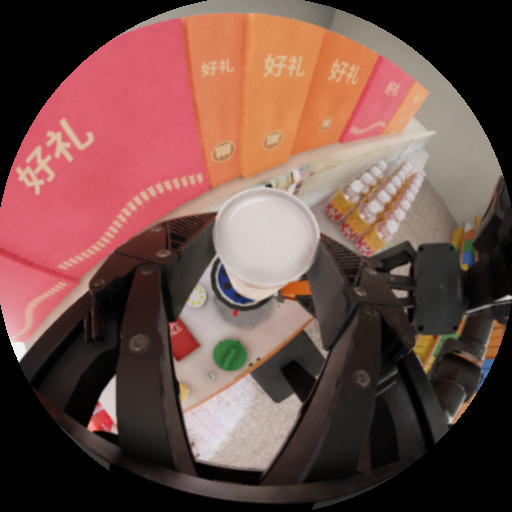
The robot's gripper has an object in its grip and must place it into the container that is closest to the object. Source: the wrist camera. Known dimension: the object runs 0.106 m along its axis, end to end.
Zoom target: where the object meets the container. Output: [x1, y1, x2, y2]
[180, 220, 310, 350]
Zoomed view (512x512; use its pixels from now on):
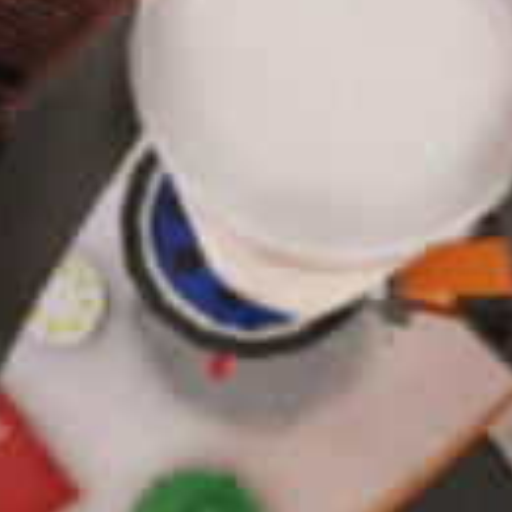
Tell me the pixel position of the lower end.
[299, 206]
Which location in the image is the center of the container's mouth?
[253, 223]
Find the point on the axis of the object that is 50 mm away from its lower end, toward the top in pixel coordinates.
[314, 155]
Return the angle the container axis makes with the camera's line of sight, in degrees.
11°
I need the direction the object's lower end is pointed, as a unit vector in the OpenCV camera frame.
[-0.06, 0.31, 0.95]
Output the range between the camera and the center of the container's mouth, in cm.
20.4 cm
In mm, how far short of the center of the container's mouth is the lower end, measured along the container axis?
Unclear when looking along the axis: about 0 to 20 mm. A side view would settle it.
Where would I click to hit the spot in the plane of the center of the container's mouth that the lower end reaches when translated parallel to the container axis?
[298, 210]
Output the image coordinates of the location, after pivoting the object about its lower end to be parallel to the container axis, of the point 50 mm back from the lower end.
[316, 156]
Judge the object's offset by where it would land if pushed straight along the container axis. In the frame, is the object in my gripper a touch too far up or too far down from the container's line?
up
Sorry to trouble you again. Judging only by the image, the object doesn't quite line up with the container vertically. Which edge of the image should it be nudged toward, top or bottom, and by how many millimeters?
Bottom, 4 mm
